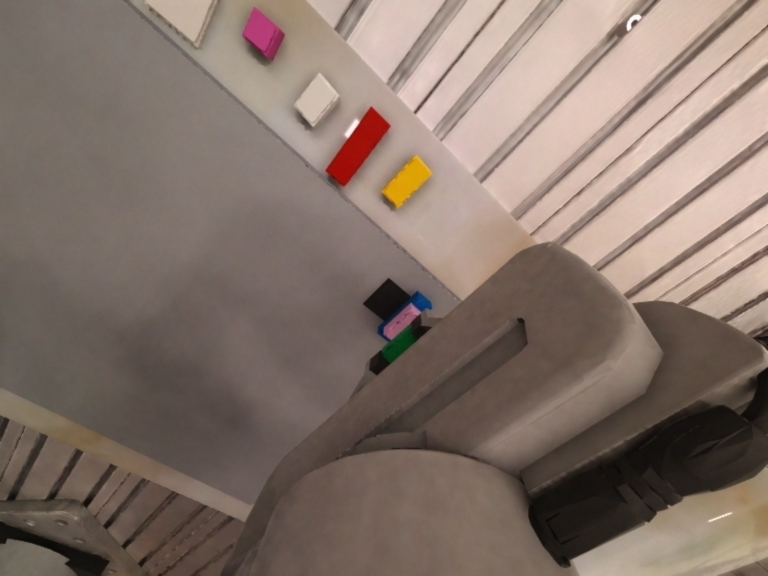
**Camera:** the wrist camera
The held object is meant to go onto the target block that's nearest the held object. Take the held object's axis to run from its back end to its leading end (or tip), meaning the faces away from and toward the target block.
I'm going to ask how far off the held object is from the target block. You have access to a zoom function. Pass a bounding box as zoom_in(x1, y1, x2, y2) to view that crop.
zoom_in(340, 290, 440, 390)
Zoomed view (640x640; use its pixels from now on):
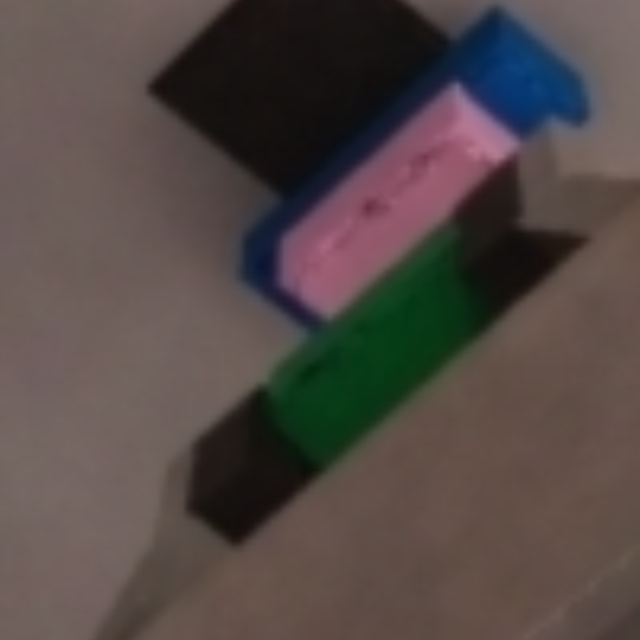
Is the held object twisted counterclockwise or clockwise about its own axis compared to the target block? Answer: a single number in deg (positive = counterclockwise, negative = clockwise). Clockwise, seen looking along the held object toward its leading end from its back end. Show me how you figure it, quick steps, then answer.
Across its leading end, its midline runs from (371, 282) to (472, 380)
Matched to the target block, that would run from (370, 283) to (472, 380)
So it's rolled about 1° clockwise
=> -1
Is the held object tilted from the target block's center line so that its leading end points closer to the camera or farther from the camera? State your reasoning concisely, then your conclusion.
Leading end at (421, 331)
10 mm back along its center line: (414, 373)
If it were straight, that would be at (425, 388)
The difference has a component of 13.9 px closer to the camera
At about 7.64 px/mm, that's 13.9 / 7.64 = 1.8 mm
Its back end leans asin(1.8 / 10) = 10° that way, so its leading end points farther from the camera
=> Farther
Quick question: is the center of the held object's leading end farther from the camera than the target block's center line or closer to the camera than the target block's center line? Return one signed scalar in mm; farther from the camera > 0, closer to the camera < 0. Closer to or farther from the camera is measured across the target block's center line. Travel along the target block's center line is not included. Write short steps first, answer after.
Leading end at (421, 331), target block at (414, 251)
Gap along the axis ≈ 19.6 mm
Pushed straight on, it lands at (415, 234)
Its miss has a component of 16.6 px closer to the camera
Scale that way ≈ 6.97 px/mm
Offset = 16.6 / 6.97 = 2.4 mm
=> -2.4
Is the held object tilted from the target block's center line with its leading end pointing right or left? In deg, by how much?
Right, 6°
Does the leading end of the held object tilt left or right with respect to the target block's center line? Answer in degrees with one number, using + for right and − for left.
6
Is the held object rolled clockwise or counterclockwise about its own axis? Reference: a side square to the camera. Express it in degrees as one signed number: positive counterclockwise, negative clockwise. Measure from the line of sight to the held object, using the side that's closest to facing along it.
-36
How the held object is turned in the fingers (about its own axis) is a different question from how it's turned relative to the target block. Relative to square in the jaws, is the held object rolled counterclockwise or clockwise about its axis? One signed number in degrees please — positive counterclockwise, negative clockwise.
-1
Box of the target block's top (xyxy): [288, 138, 544, 356]
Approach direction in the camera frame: [0.03, -0.43, 0.90]
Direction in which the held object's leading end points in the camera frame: [0.15, -0.27, 0.95]
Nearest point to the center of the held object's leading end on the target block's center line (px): (420, 349)
